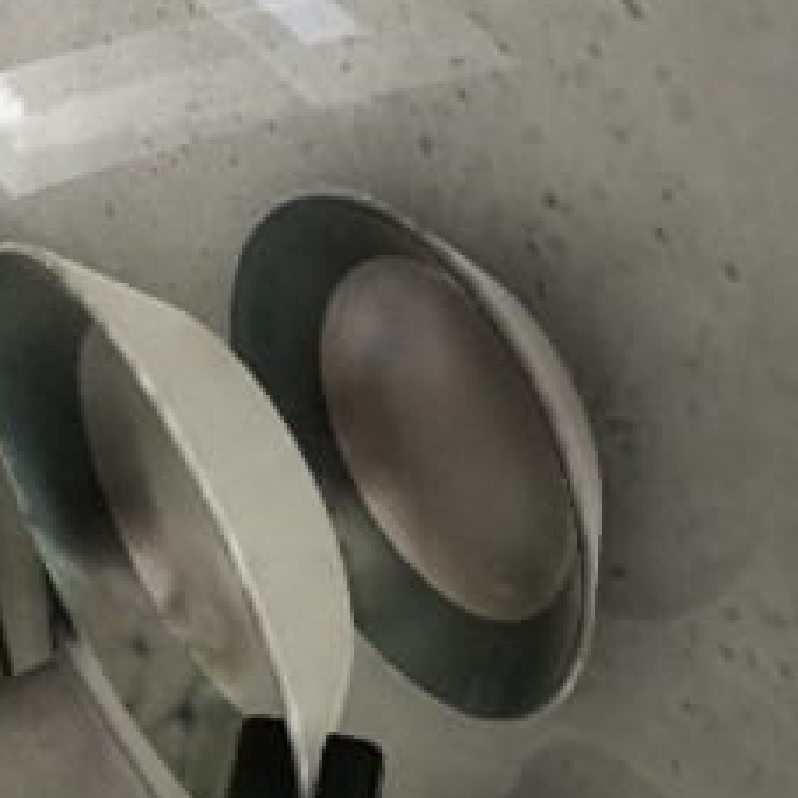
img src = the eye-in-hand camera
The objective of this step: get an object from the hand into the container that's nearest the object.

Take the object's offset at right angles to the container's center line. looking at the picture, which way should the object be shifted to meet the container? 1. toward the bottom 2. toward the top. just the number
1
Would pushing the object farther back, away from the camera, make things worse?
No
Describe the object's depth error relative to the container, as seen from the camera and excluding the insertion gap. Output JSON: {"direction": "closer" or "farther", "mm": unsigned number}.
{"direction": "closer", "mm": 8}
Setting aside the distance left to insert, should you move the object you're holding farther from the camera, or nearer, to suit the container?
Farther
